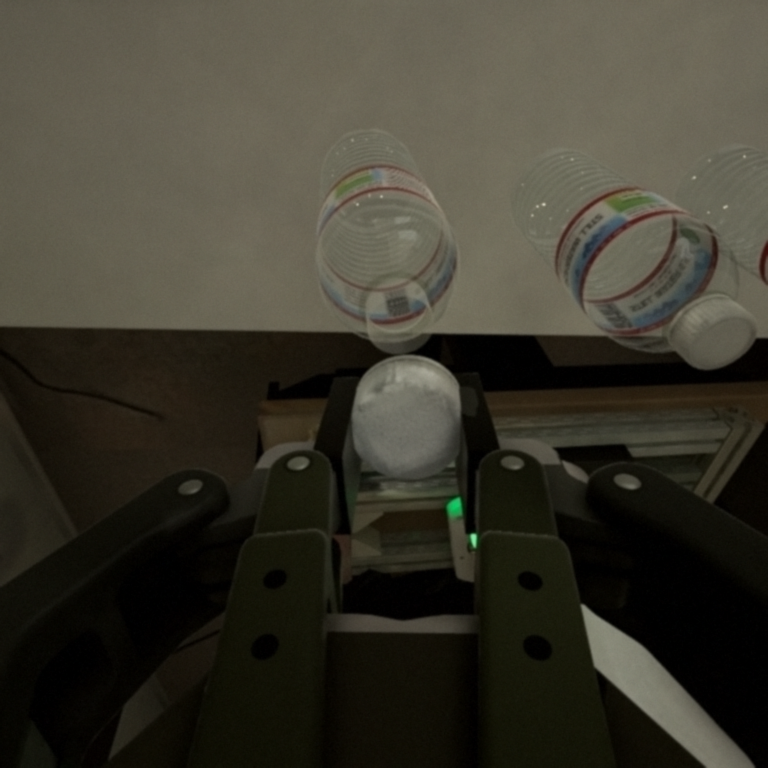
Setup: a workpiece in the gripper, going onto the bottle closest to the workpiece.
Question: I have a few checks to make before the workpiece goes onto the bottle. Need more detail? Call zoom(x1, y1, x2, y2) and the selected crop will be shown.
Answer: zoom(220, 160, 560, 500)
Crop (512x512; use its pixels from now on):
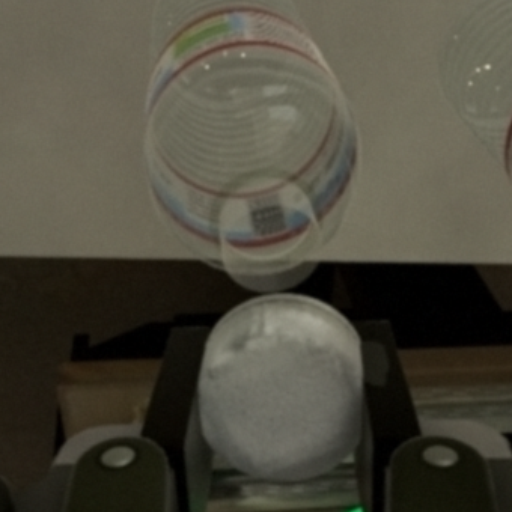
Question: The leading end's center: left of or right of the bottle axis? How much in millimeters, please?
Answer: left, 3 mm
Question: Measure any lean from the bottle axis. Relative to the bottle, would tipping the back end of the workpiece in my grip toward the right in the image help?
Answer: Yes
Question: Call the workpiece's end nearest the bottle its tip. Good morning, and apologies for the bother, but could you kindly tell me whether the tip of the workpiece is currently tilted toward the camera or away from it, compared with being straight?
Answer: Away
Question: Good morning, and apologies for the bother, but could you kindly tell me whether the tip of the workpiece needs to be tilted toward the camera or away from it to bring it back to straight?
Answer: Toward
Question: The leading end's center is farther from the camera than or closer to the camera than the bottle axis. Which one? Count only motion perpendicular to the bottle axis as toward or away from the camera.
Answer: closer
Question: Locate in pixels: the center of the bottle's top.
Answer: (266, 223)
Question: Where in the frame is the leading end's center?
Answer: (283, 368)
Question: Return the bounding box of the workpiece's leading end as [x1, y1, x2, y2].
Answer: [203, 294, 365, 436]
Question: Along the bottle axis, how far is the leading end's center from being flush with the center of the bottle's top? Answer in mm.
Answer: 68 mm
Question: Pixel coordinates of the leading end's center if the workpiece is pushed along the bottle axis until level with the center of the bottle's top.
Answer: (249, 190)
